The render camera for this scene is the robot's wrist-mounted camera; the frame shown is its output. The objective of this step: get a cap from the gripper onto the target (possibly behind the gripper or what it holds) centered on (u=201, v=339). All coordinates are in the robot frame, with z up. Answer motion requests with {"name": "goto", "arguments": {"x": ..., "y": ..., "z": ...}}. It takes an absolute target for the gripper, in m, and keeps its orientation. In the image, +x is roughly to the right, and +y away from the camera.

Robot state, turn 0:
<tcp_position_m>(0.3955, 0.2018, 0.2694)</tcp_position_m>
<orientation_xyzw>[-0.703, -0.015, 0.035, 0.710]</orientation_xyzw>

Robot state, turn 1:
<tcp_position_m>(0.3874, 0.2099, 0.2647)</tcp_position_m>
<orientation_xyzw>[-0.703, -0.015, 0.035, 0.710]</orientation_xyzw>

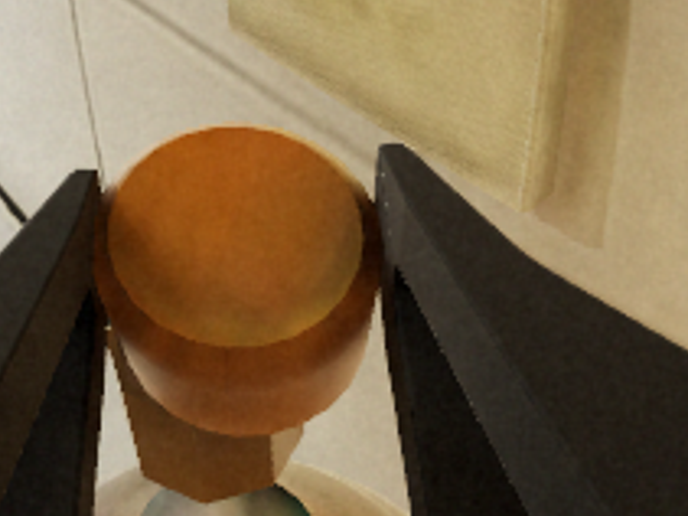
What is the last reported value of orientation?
[-0.703, -0.015, 0.035, 0.710]
